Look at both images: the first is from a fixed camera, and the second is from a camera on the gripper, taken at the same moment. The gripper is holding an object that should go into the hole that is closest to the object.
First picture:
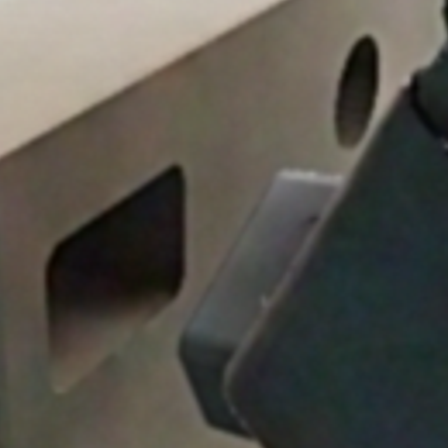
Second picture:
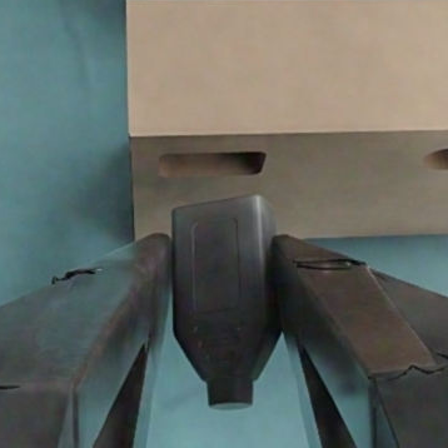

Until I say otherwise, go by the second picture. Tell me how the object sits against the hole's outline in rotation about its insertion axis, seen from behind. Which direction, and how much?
Counterclockwise, 24.6 degrees
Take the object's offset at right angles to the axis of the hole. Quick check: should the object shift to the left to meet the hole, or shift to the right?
It should shift to the left.
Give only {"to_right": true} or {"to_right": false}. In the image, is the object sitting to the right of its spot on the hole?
{"to_right": true}
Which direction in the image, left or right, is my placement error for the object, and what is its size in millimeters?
Right, 1.7 mm
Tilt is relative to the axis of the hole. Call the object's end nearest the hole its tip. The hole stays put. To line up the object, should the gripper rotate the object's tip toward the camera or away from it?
Rotate the tip 2.6° toward the camera.
